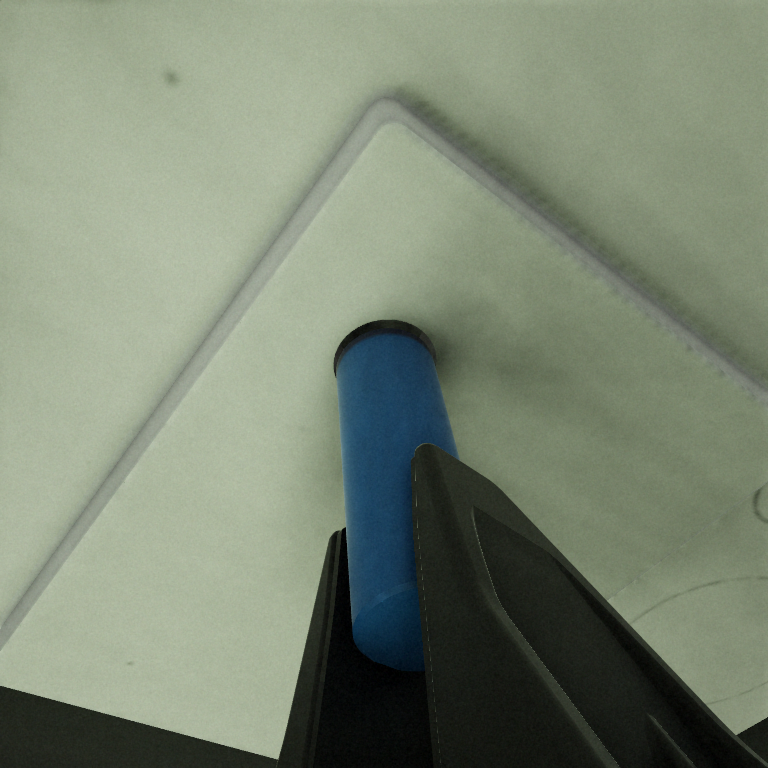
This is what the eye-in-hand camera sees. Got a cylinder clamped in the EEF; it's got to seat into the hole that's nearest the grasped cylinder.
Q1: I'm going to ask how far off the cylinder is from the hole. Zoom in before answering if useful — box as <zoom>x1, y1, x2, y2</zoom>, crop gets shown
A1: <zoom>180, 200, 550, 570</zoom>
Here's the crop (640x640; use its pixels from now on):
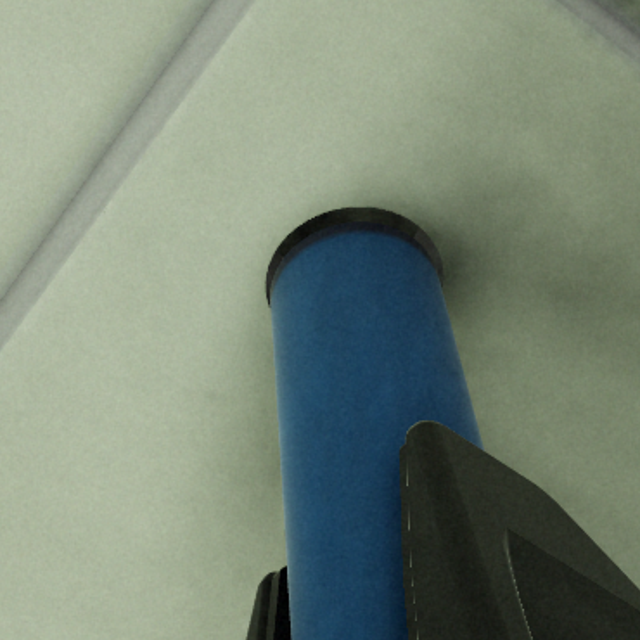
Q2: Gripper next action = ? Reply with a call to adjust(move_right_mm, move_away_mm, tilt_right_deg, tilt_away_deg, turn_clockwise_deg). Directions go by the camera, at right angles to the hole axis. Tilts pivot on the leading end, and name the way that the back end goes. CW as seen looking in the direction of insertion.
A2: adjust(0.1, -0.5, 0, 0, 0)
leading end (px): (354, 291)
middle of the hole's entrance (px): (355, 284)
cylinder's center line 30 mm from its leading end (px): (393, 516)
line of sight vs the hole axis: 35°
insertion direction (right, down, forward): [-0.09, -0.59, 0.81]
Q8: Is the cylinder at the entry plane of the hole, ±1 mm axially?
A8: yes
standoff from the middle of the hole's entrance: 0 mm
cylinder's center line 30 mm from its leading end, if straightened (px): (390, 518)
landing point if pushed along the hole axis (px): (354, 288)
